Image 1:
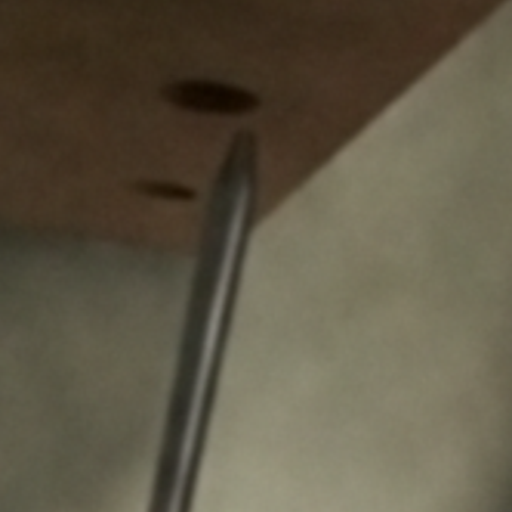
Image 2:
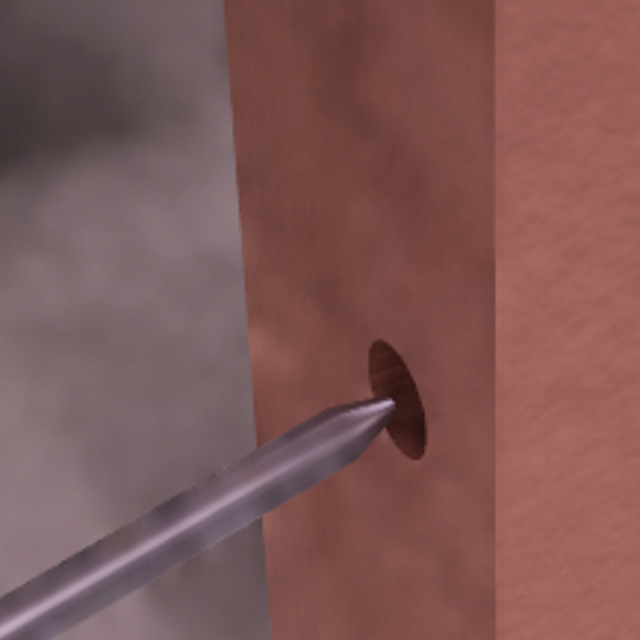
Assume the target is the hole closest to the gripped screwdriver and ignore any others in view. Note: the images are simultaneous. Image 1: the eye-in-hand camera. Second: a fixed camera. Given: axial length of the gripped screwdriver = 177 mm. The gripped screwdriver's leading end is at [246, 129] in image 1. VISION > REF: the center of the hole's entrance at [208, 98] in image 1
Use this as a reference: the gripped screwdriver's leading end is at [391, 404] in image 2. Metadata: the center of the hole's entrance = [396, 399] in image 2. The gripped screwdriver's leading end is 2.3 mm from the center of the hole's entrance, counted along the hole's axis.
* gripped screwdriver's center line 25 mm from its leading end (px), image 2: [97, 581]
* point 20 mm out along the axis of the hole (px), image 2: [154, 488]
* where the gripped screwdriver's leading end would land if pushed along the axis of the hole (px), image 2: [418, 394]
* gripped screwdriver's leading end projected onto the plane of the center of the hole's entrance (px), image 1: [254, 94]
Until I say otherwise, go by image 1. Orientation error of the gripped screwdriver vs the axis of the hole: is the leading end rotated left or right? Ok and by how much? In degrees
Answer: left, 3°
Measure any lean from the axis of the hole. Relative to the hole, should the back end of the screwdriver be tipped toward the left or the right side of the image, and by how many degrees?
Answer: Toward the left side, 3 degrees
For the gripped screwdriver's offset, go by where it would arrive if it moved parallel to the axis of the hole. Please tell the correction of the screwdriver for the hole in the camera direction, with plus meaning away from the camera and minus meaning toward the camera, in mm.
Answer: +2.7 mm
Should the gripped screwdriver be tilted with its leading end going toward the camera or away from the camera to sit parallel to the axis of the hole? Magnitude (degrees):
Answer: away, 11°
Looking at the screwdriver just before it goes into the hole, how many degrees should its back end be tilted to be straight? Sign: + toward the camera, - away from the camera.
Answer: +11°
